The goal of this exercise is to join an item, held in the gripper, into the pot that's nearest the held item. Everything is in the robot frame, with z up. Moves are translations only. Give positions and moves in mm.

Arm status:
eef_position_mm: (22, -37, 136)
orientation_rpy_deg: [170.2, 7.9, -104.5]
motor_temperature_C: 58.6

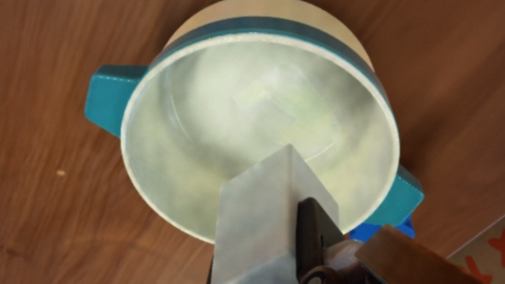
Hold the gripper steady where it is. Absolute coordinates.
(22, -37, 136)

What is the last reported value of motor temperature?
58.6 C
